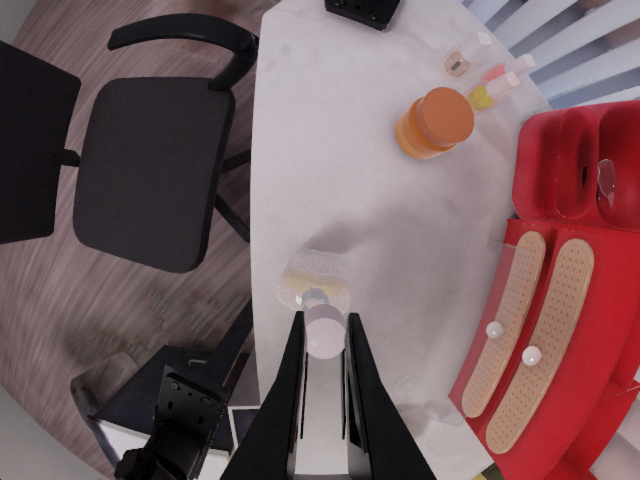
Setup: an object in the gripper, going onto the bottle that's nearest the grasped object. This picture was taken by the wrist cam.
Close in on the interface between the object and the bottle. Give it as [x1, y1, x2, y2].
[250, 260, 350, 360]
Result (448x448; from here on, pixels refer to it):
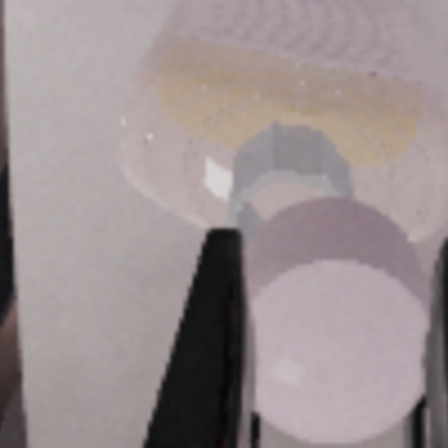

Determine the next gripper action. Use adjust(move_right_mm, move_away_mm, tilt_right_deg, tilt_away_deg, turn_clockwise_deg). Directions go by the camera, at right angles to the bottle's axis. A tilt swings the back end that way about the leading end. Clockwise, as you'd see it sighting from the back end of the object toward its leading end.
adjust(-4.5, -2.2, 0, 8, 0)
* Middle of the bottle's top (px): (289, 232)
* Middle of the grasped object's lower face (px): (329, 287)
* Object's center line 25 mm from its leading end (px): (335, 361)
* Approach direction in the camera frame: [-0.02, -0.12, 0.99]
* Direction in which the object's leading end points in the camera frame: [-0.01, 0.01, 1.00]
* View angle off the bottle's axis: 21°
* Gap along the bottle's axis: 11.8 mm
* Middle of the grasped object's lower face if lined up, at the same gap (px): (289, 270)
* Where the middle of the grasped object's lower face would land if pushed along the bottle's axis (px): (326, 248)
